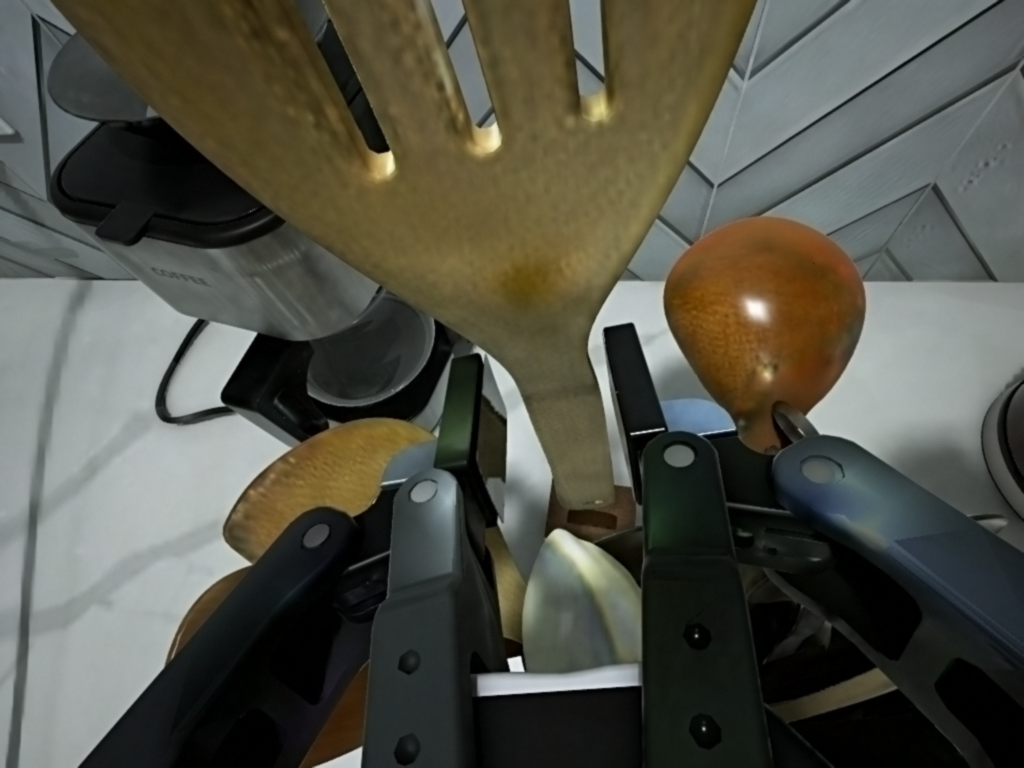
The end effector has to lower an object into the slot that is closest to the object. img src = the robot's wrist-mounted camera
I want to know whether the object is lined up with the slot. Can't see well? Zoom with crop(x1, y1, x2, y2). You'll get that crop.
crop(510, 400, 670, 560)
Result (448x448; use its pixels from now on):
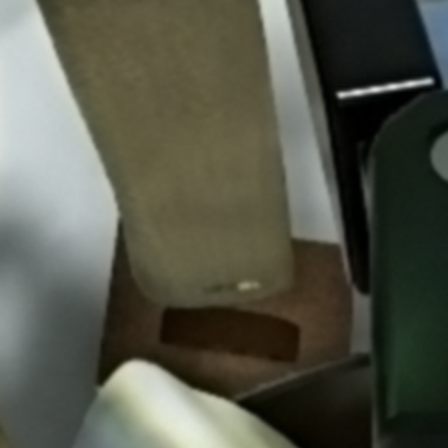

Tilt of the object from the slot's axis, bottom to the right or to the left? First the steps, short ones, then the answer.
Bottom at [224, 290]
50 mm back along its center line: [205, 233]
If it were straight, that would be at [230, 207]
The difference has a component of 26.4 px to the left
At about 6.13 px/mm, that's 26.4 / 6.13 = 4.3 mm
Its top leans asin(4.3 / 50) = 5° that way, so its bottom points to the right
Final answer: Right

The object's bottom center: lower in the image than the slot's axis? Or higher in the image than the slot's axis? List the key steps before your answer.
Bottom at [224, 290], slot at [229, 330]
Gap along the axis ≈ 54.1 mm
Pushed straight in, it lands at [220, 354]
Its miss has a component of 23.5 px toward the bottom of the picture
Scale that way ≈ 4.39 px/mm
Offset = 23.5 / 4.39 = 5.4 mm
Final answer: Lower

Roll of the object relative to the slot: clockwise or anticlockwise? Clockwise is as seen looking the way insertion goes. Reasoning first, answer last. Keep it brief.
Across its bottom, its midline runs from [187, 294] to [261, 285]
Matched to the slot, that would run from [187, 285] to [262, 294]
So it's rolled about 14° anticlockwise
Final answer: Anticlockwise

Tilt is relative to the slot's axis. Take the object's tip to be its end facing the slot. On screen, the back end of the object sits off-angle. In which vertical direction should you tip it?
Up

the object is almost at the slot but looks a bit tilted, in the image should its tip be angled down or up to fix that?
its tip should be angled down.
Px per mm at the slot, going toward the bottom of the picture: 4.4
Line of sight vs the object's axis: 11°
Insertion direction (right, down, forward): [0.12, 0.48, 0.87]
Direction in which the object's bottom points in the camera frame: [0.20, 0.40, 0.90]
